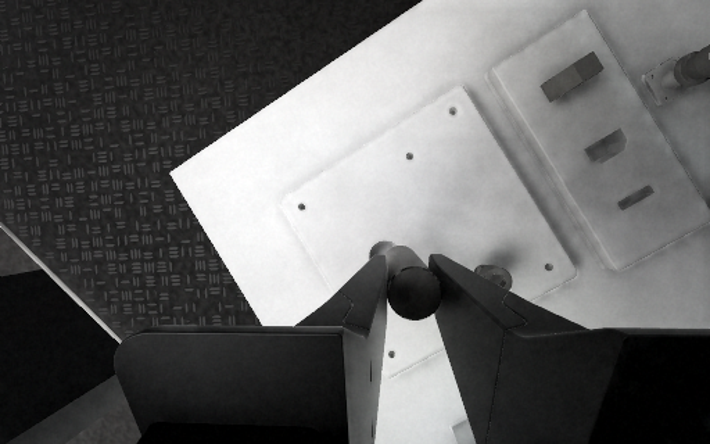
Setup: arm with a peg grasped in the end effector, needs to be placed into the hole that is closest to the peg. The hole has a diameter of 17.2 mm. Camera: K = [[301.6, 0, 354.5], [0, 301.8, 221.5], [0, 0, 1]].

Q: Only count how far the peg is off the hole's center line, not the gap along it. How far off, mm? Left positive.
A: -6.2 mm
